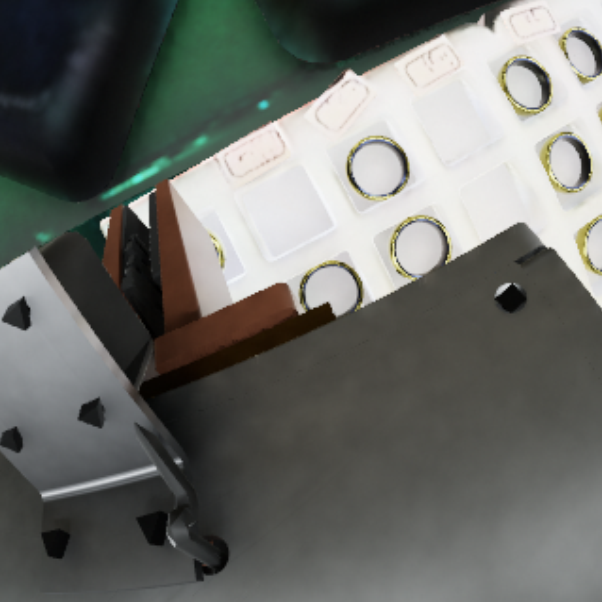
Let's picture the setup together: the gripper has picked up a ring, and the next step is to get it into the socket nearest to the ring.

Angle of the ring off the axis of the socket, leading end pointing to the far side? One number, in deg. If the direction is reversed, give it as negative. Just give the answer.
3
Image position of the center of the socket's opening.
(196, 256)
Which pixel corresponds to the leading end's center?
(193, 257)
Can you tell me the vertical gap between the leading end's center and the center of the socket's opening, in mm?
7.1
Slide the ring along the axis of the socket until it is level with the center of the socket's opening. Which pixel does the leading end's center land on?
(198, 256)
